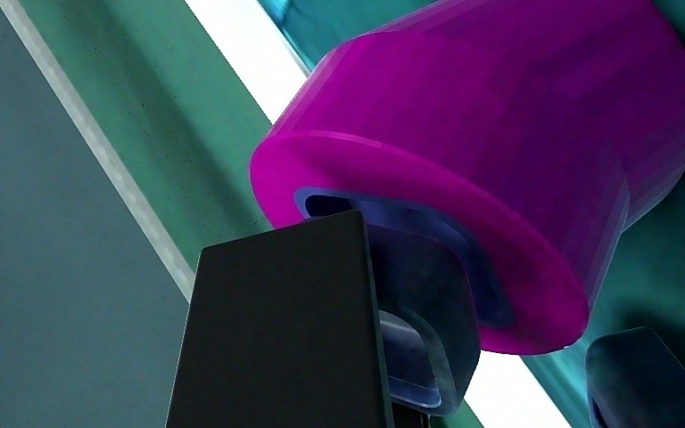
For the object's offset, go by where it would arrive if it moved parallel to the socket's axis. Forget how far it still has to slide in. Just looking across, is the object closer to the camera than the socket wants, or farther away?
closer

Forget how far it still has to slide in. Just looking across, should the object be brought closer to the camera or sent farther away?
farther away

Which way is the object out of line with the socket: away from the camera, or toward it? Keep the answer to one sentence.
It is out of line toward the camera.

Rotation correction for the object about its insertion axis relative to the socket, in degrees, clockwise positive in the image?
-7

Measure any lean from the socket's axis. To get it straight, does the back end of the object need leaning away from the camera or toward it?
Away from the camera

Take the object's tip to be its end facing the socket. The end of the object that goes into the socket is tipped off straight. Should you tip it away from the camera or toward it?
toward
